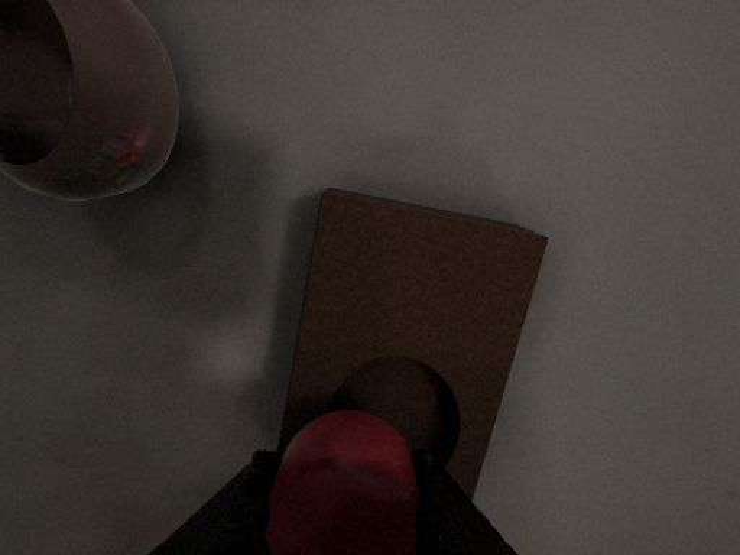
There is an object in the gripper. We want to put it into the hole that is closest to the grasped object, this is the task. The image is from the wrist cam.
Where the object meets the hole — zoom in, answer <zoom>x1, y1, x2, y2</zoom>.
<zoom>120, 115, 560, 555</zoom>
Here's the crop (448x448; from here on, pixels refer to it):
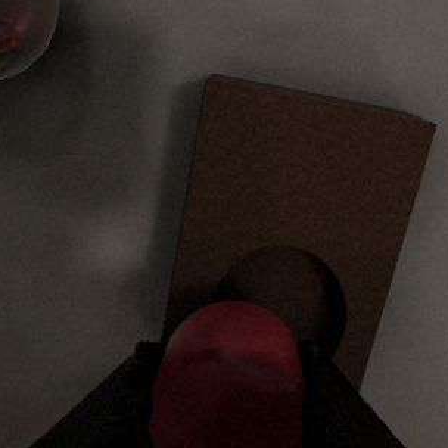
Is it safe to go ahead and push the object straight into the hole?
Not yet. Move the object 10 mm to the right and 6 mm toward the viewer. Then guide it straight in.
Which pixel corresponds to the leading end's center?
[230, 380]
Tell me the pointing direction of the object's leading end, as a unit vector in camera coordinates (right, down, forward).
[0.00, -0.23, 0.97]
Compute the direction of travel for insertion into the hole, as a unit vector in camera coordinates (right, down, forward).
[-0.01, -0.24, 0.97]
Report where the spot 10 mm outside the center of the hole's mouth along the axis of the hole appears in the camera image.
[279, 352]
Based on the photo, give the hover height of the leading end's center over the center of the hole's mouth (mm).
10 mm
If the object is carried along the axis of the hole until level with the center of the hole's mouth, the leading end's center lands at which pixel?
[232, 348]
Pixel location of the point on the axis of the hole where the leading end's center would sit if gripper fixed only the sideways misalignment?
[279, 352]
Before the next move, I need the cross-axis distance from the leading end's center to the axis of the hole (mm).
11 mm
